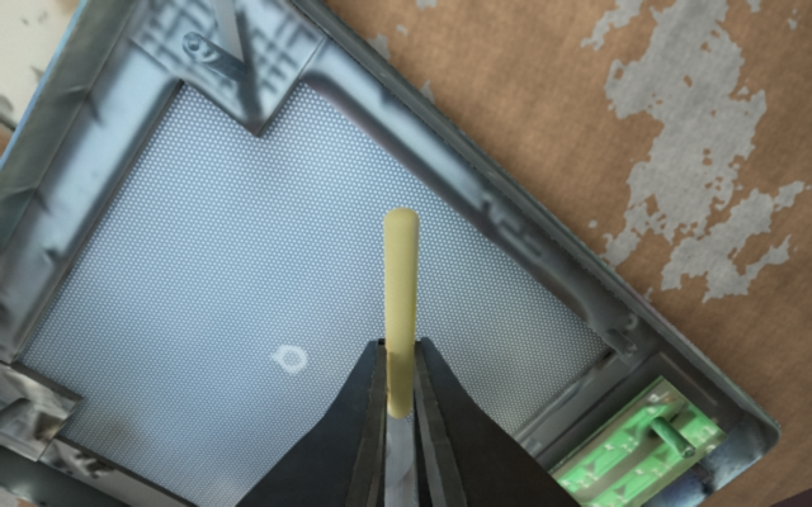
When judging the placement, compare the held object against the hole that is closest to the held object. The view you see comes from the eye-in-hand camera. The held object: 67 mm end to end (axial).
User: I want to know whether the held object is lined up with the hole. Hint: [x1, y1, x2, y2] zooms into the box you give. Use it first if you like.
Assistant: [320, 340, 480, 500]
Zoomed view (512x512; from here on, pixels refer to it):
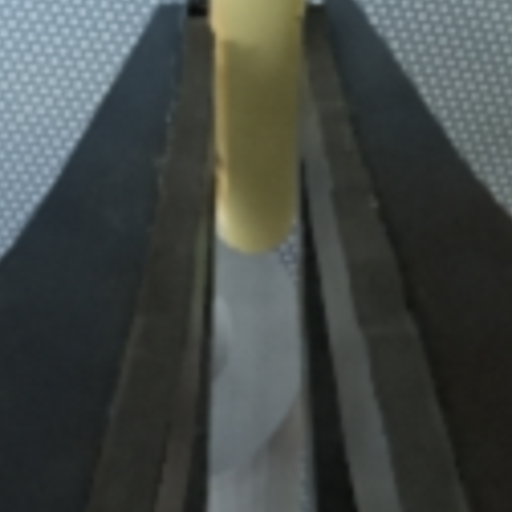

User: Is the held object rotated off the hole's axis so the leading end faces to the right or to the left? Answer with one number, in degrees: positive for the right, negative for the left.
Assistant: 0

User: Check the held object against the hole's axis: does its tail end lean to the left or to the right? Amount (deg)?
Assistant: 0°

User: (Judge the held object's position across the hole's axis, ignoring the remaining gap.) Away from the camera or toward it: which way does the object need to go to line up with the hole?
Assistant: away

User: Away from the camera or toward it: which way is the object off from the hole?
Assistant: toward

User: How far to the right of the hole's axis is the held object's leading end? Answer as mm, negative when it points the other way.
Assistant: 8

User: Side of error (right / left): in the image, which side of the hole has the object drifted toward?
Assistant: Right

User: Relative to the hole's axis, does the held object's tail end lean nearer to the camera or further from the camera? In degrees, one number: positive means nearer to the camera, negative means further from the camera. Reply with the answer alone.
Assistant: -1

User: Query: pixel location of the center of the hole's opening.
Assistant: (174, 335)

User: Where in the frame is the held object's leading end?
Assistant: (254, 228)

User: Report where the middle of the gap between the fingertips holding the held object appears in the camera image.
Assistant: (256, 51)

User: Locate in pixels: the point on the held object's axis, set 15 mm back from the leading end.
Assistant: (255, 122)

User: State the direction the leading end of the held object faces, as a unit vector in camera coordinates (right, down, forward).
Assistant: [-0.02, 0.88, 0.48]

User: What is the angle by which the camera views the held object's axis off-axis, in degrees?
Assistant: 35

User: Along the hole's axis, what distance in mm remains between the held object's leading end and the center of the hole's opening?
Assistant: 19 mm

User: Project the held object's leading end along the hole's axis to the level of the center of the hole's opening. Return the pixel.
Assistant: (252, 343)

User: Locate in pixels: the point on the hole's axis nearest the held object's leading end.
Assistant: (169, 221)

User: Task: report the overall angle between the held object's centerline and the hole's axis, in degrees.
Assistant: 1
